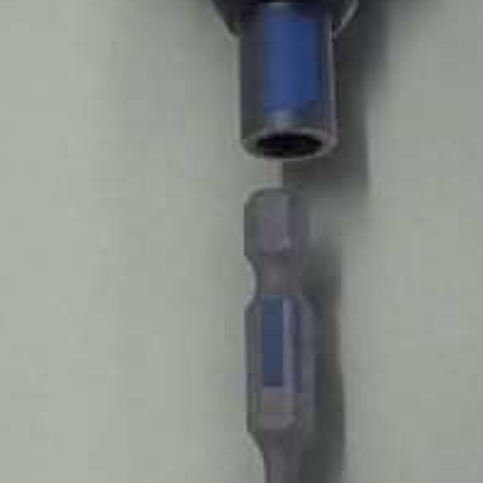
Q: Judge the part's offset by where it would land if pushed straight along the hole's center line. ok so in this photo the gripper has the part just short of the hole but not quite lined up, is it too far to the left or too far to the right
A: too far to the left
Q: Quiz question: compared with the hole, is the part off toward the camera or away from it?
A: Away from it
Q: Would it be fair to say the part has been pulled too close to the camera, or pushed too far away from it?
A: pushed
